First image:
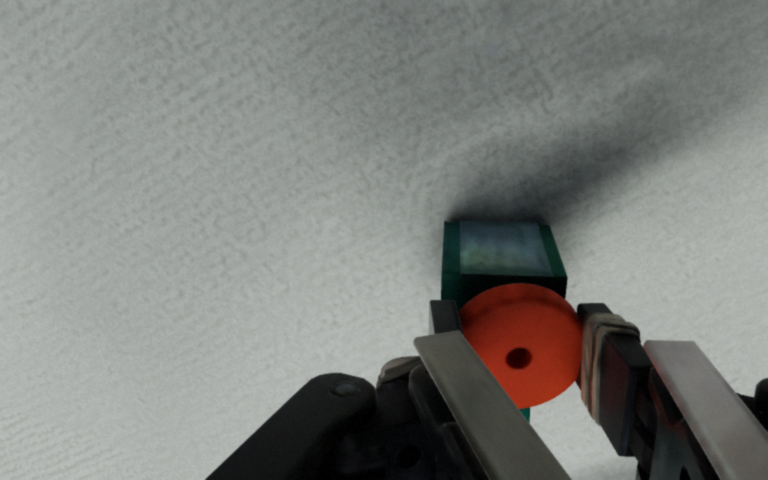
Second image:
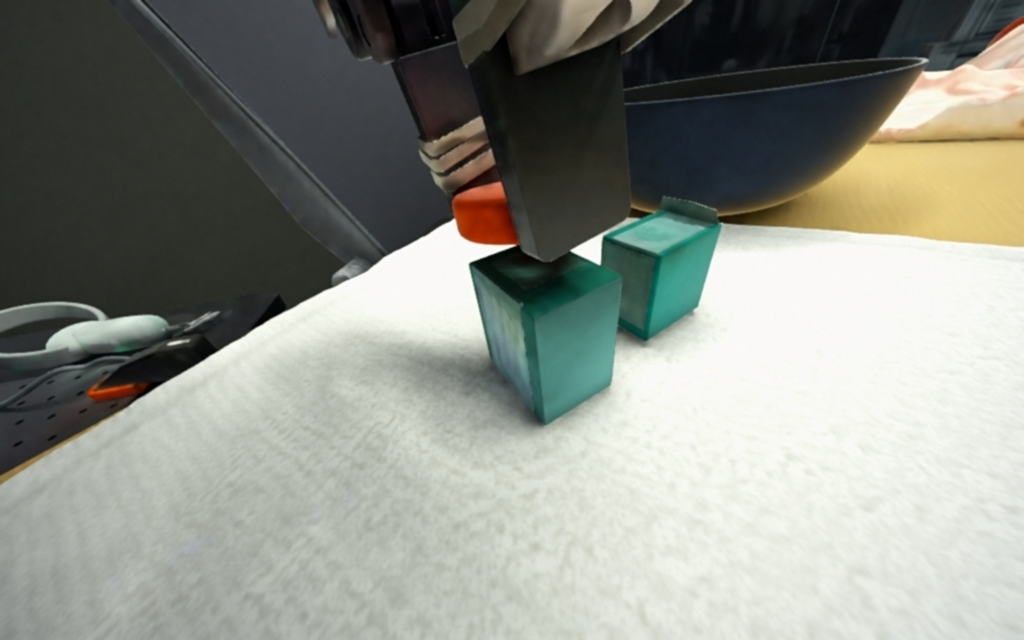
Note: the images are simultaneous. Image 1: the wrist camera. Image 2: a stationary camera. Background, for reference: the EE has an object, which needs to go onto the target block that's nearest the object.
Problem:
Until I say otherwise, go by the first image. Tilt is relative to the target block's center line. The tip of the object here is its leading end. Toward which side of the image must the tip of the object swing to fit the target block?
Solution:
Right
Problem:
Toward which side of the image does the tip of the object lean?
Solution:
Left
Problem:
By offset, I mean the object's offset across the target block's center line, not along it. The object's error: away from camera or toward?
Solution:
Away from the camera.
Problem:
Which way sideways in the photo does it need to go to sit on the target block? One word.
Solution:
left
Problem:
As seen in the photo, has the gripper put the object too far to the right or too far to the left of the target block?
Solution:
It has put it too far to the right.
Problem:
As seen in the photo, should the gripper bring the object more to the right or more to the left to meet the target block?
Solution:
It should bring it more to the left.
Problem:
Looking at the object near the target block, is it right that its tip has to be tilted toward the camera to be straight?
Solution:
No
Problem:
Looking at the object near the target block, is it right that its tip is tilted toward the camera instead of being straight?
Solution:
Yes
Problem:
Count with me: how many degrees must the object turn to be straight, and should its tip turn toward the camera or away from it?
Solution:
4 degrees, away from the camera.
